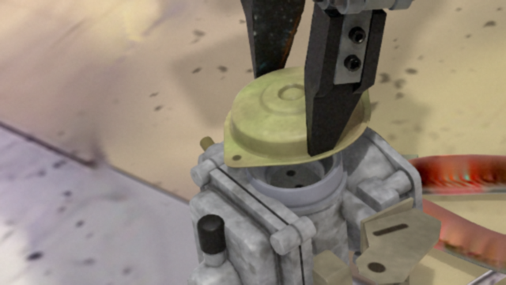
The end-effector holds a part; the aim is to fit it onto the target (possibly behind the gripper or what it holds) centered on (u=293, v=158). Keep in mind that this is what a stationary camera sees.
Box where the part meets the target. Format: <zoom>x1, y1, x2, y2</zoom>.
<zoom>180, 10, 410, 240</zoom>
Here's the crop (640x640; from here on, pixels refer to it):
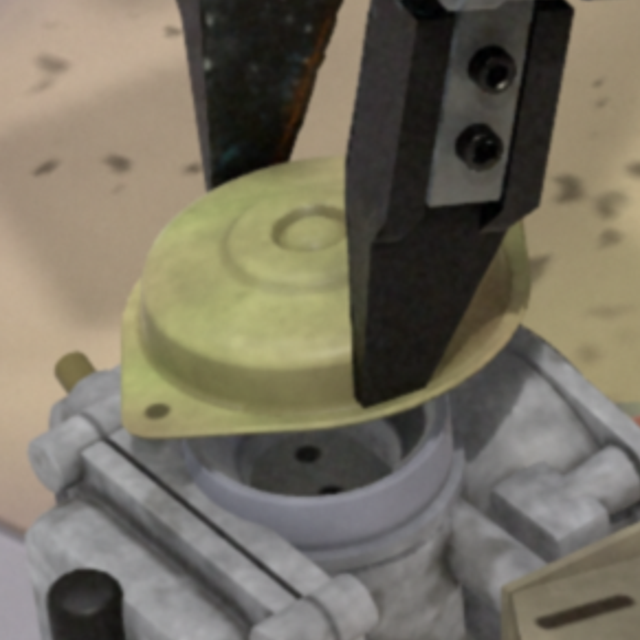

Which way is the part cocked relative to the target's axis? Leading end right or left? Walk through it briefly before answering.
Leading end at [325, 305]
10 mm back along its center line: [314, 241]
If it were straight, that would be at [319, 244]
The difference has a component of 5.1 px left
At about 7.98 px/mm, that's 5.1 / 7.98 = 0.6 mm
Its top leans asin(0.6 / 10) = 3° that way, so its leading end points right
Final answer: right

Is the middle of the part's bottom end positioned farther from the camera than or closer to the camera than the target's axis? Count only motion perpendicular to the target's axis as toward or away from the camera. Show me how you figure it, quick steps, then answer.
Leading end at [325, 305], target at [314, 412]
Gap along the axis ≈ 9.5 mm
Pushed straight on, it lands at [330, 363]
Its miss has a component of 47.6 px farther from the camera
Scale that way ≈ 5.11 px/mm
Offset = 47.6 / 5.11 = 9.3 mm
Final answer: farther

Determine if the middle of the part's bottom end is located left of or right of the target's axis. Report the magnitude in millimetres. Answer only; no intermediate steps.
2.7 mm right

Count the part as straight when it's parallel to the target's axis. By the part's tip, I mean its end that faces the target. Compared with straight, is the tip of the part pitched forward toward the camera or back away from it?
The tip is pitched forward toward the camera.

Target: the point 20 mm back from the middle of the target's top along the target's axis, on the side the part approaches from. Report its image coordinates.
[302, 290]

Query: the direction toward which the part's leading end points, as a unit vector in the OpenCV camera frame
[0.16, 0.80, 0.58]
